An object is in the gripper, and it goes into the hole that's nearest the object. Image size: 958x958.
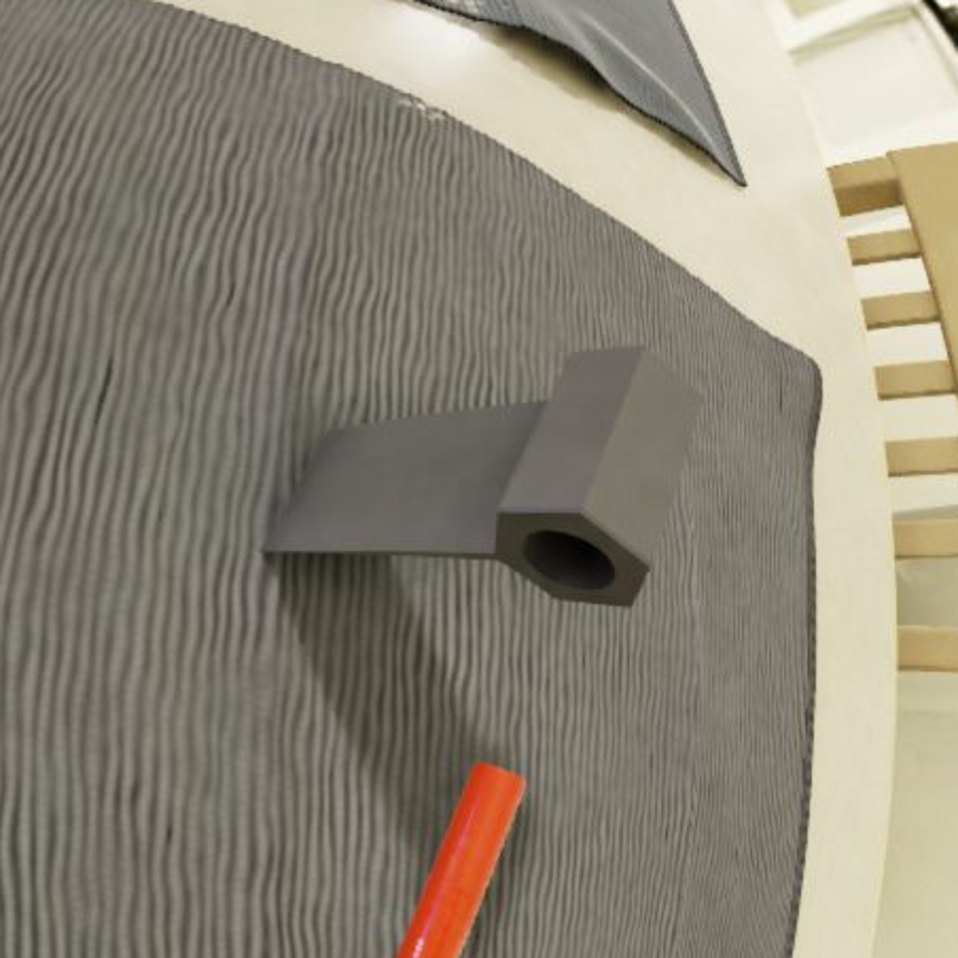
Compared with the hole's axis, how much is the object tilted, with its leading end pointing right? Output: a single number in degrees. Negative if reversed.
-1

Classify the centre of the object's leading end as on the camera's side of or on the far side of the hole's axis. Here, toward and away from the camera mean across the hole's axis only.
far side

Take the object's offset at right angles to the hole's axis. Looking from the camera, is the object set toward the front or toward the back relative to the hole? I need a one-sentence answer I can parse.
It is set toward the back.
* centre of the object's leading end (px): [499, 774]
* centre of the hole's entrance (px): [567, 561]
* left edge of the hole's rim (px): [521, 543]
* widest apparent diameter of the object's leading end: 56 px
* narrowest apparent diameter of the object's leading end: 12 px
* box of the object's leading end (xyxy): [473, 762, 526, 785]
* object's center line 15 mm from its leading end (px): [458, 881]
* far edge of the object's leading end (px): [497, 779]
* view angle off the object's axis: 78°
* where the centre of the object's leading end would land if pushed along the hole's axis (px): [567, 602]
